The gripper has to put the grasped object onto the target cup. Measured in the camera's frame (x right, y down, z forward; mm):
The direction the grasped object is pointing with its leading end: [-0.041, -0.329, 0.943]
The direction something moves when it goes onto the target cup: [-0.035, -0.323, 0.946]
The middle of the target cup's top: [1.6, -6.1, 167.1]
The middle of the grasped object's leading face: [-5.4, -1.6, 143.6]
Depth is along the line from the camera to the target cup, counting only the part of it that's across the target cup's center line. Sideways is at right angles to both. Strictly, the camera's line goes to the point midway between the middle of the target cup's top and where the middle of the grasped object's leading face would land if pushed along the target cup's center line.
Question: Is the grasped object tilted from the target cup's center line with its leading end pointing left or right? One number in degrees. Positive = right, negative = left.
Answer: 0
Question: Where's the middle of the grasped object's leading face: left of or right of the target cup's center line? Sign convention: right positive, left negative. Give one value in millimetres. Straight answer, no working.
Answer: -7.6
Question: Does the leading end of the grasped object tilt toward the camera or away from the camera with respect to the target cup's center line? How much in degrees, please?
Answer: 0 deg
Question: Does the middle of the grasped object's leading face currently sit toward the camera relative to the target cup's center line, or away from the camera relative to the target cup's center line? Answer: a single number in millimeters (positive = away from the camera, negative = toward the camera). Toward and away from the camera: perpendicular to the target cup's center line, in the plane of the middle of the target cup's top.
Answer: -3.9
